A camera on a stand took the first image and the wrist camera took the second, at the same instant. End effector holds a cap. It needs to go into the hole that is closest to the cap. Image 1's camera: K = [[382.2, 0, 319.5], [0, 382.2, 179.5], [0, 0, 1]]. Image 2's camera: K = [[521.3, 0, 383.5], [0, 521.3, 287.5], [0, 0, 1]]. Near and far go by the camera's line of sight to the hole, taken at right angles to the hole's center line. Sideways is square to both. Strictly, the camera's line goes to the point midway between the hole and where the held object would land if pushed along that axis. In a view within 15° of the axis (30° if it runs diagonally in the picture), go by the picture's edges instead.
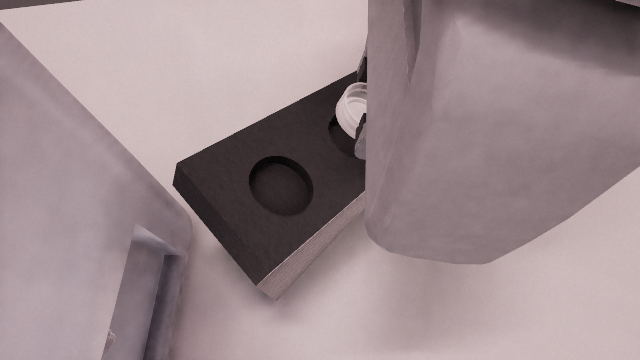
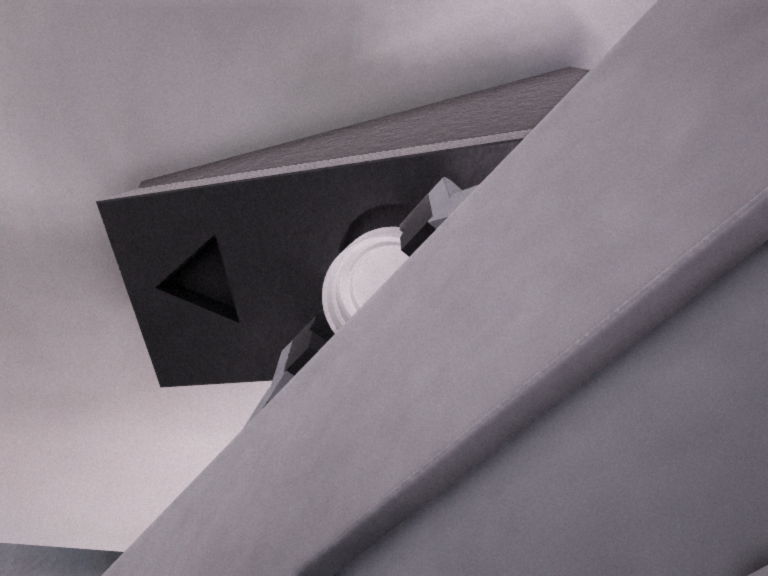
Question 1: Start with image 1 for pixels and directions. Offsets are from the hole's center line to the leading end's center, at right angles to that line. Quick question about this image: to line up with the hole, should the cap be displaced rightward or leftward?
It should be displaced rightward.
